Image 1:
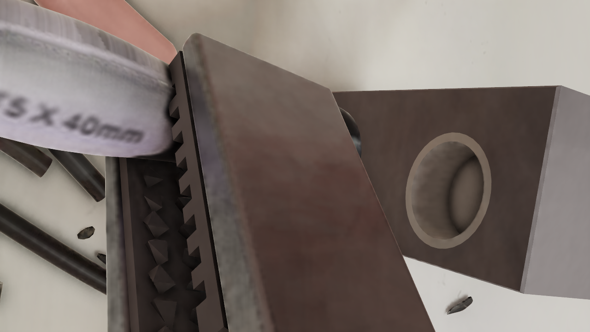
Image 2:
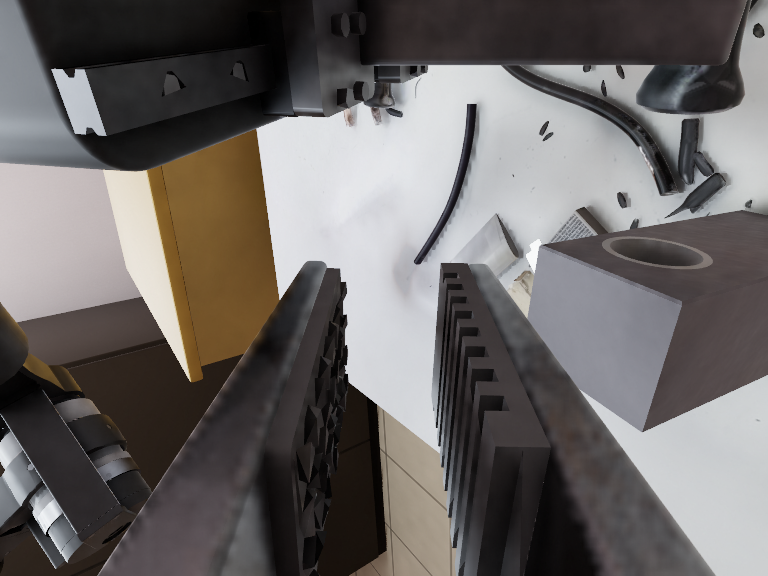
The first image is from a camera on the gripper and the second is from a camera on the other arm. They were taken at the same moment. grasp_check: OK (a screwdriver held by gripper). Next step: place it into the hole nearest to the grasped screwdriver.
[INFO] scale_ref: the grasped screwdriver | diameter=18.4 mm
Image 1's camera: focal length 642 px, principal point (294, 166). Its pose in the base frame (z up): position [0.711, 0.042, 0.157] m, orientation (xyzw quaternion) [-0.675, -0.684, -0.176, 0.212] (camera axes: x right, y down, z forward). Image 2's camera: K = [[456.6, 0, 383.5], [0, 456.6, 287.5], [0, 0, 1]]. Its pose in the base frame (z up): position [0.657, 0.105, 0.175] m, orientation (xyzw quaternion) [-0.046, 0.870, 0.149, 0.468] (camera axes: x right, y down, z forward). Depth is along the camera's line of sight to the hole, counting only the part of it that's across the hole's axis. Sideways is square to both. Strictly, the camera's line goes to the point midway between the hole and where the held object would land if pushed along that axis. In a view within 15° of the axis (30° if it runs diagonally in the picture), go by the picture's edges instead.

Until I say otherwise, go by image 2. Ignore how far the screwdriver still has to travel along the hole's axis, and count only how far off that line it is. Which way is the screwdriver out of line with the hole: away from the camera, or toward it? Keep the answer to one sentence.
It is out of line toward the camera.
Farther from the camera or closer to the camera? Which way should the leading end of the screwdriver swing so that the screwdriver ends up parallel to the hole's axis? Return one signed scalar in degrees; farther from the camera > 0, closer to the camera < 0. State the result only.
-8.3
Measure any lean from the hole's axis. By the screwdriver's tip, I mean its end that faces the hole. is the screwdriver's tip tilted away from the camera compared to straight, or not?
yes
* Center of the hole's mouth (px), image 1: (445, 190)
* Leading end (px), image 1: (327, 162)
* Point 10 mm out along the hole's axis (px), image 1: (406, 182)
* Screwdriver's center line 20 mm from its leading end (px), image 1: (227, 133)
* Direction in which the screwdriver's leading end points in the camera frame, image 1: [0.75, 0.20, 0.62]
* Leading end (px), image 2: (684, 108)
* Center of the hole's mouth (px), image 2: (654, 251)
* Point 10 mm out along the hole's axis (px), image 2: (666, 209)
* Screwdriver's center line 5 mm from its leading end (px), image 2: (690, 81)
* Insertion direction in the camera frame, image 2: [-0.02, 0.91, 0.41]
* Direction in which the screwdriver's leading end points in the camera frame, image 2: [0.08, 0.86, 0.50]
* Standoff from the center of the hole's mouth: 31 mm
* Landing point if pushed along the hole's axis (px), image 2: (645, 254)
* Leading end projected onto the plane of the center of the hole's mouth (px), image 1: (461, 188)
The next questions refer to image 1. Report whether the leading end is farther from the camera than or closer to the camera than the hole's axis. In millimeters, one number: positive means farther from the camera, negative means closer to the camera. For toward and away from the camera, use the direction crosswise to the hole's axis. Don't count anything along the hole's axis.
-4
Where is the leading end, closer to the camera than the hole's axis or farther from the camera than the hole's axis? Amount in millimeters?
4 mm closer
